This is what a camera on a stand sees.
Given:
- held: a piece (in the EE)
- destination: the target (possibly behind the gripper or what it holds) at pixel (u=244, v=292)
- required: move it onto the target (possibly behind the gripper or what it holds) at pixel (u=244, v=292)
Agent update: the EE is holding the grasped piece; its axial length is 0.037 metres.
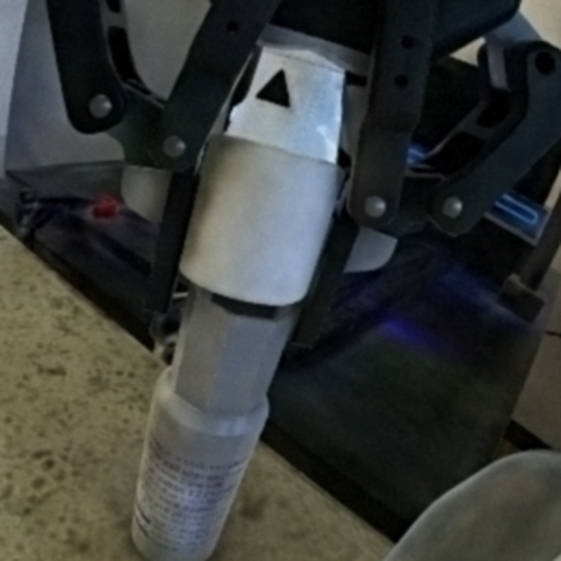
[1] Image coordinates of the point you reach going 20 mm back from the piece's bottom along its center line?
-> (259, 209)
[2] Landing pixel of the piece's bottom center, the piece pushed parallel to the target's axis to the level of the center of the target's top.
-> (237, 289)
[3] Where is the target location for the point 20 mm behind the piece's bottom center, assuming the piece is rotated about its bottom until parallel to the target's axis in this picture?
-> (260, 211)
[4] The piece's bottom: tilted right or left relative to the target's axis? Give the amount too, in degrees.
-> 1.4° right
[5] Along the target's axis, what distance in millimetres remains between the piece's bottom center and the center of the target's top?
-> 2.8 mm
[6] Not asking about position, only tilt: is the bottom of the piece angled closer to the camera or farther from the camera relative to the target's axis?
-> closer
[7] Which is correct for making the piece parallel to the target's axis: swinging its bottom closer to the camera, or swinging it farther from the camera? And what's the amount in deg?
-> 6.9° farther
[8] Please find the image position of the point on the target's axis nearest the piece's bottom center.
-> (247, 282)
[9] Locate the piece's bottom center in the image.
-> (240, 280)
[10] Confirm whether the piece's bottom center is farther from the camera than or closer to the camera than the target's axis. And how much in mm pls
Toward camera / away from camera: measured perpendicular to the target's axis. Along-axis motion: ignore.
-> 0.3 mm farther
